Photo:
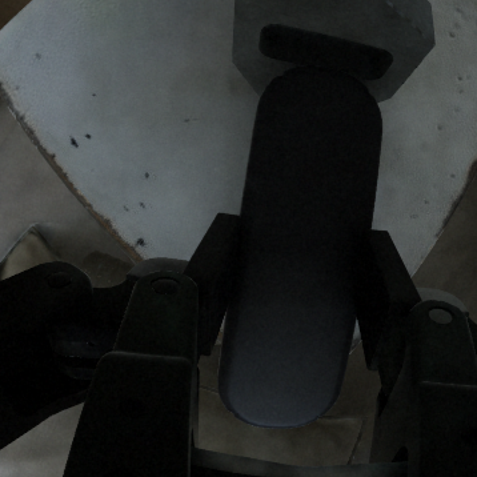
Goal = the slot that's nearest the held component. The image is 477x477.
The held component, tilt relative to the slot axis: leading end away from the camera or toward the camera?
toward

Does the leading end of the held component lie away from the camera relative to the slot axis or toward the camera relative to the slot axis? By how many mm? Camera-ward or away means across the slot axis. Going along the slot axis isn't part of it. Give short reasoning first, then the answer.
Leading end at (325, 71), slot at (325, 53)
Gap along the axis ≈ 2.0 mm
Pushed straight in, it lands at (326, 65)
Its miss has a component of 12.1 px away from the camera
Scale that way ≈ 1.9 px/mm
Offset = 12.1 / 1.9 = 6.4 mm
Answer: away, 6.4 mm

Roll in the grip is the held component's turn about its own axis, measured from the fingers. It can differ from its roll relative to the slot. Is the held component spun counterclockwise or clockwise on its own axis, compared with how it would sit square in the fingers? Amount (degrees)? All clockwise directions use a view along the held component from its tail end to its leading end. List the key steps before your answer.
Across its leading end, its midline runs from (296, 65) to (353, 77)
Square in the fingers, that would run from (295, 66) to (354, 75)
So it's rolled about 10° clockwise
Answer: clockwise, 10 degrees

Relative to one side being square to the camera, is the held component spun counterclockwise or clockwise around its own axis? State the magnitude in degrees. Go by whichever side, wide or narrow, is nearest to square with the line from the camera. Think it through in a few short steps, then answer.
Across its leading end, its midline runs from (296, 65) to (353, 77)
Square to the camera, that would run from (295, 67) to (355, 74)
So it's rolled about 14° clockwise
Answer: clockwise, 14 degrees
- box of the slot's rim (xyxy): [257, 20, 399, 83]
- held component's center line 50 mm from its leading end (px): (303, 235)
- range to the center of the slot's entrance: 11.1 cm
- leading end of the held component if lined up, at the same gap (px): (324, 58)
